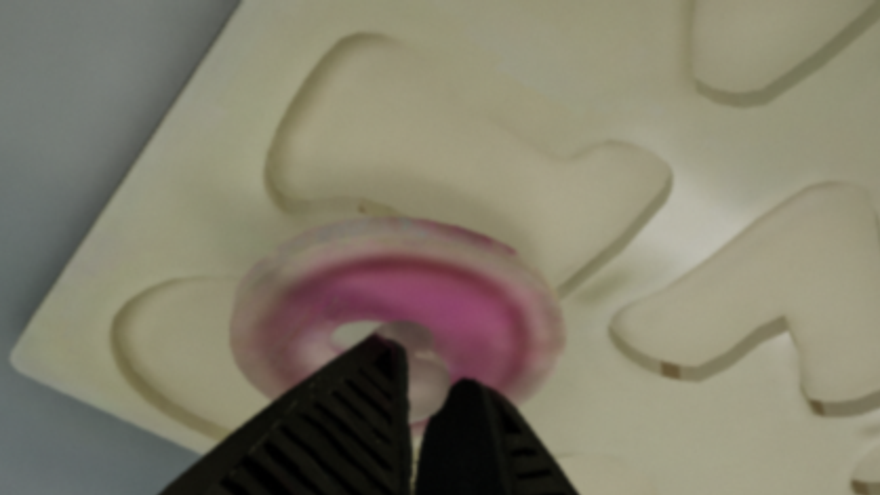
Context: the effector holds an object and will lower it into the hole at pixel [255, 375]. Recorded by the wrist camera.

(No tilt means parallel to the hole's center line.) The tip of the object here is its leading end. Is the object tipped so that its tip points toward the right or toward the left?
Its tip points toward the left.

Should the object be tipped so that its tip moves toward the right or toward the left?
Its tip should move toward the right.

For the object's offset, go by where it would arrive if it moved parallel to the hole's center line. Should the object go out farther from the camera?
Yes

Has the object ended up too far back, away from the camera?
No

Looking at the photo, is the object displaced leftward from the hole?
No
